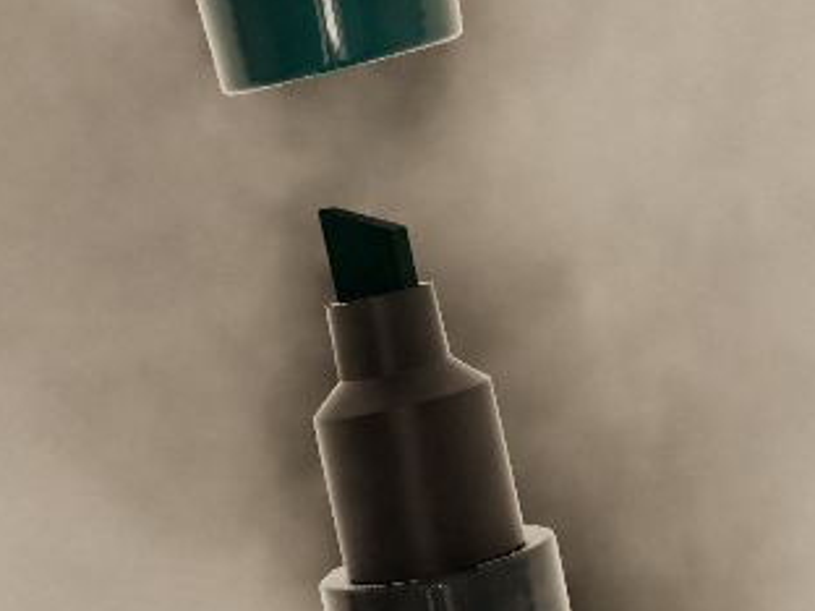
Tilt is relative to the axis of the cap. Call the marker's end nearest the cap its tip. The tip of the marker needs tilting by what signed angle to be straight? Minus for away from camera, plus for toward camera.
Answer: +6°
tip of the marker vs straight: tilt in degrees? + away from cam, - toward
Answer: +6°
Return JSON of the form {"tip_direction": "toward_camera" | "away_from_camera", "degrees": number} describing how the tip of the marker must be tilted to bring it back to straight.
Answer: {"tip_direction": "toward_camera", "degrees": 6}
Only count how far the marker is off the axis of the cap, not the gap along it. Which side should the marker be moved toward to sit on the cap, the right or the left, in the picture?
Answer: right
